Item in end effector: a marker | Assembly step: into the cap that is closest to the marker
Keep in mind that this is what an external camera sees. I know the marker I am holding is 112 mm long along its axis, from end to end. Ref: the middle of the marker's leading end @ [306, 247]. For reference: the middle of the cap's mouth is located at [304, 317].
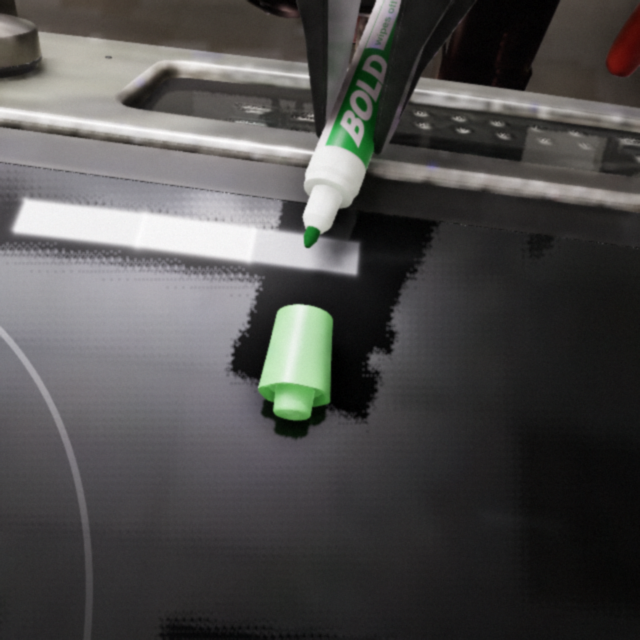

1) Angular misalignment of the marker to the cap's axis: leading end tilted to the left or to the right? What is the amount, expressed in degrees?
Left, 12 deg
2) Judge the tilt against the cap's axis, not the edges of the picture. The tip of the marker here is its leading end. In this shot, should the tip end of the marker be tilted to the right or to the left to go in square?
It should be tilted to the right.
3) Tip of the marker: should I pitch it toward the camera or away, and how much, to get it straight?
Toward, 9°
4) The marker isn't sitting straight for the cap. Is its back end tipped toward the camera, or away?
Toward
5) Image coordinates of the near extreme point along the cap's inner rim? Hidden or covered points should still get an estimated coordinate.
[306, 306]
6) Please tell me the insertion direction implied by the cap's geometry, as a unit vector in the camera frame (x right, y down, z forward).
[-0.11, 0.89, -0.44]
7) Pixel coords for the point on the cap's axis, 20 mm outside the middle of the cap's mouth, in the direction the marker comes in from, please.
[312, 257]
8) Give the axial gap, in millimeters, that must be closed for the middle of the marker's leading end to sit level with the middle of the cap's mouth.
23.8 mm
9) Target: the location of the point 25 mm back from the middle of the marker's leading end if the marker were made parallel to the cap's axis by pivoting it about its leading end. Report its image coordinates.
[316, 181]
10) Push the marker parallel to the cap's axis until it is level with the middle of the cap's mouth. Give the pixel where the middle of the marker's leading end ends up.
[296, 318]
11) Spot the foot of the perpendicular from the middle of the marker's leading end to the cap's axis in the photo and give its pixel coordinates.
[314, 246]
